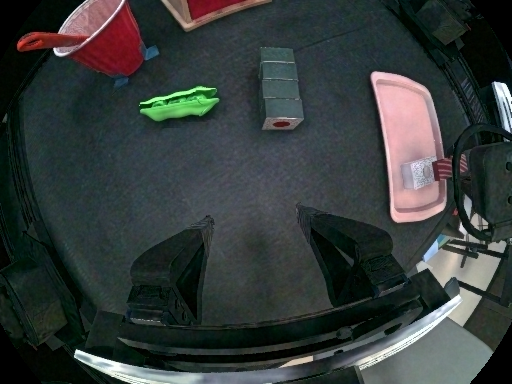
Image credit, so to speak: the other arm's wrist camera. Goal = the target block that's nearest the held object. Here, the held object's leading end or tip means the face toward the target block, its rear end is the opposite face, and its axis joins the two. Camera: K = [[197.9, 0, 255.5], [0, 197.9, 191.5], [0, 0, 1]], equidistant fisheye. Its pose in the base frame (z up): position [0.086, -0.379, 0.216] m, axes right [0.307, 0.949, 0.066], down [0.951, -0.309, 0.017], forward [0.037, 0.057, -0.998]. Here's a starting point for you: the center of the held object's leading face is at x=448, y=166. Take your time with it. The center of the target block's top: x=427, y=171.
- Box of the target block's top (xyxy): [411, 155, 440, 190]
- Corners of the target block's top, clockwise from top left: x=411, y=163, x=436, y=155, x=440, y=179, x=415, y=190
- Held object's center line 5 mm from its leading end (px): x=450, y=166
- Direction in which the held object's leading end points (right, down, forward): [0.05, -0.05, 1.00]
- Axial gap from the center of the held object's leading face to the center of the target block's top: 32 mm
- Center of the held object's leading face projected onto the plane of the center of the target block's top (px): x=431, y=168
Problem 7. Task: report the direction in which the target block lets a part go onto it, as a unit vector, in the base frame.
[0.00, 0.00, -1.00]
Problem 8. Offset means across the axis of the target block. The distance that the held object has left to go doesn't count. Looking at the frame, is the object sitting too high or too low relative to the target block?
Too high
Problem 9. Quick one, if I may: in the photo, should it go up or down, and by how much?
Down, 5 mm
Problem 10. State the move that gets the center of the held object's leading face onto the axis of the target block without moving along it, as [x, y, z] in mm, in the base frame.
[2.0, -14.7, 0.0]
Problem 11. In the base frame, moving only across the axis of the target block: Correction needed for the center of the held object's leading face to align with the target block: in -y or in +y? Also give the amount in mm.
Can't tell exactly from this view: somewhere between 22 mm -y and 11 mm -y. A closer look or another angle would help.
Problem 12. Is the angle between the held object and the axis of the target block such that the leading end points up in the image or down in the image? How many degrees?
Up, 1.0°
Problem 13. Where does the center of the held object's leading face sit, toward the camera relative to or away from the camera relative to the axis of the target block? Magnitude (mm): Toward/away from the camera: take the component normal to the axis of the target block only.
Unclear from this view: probably between 10 mm away and 22 mm away. A closer look or another angle would help.
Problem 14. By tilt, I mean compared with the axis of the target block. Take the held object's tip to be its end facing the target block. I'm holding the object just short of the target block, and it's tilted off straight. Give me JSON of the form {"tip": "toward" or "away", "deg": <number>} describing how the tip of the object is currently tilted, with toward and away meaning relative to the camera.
{"tip": "away", "deg": 6.8}
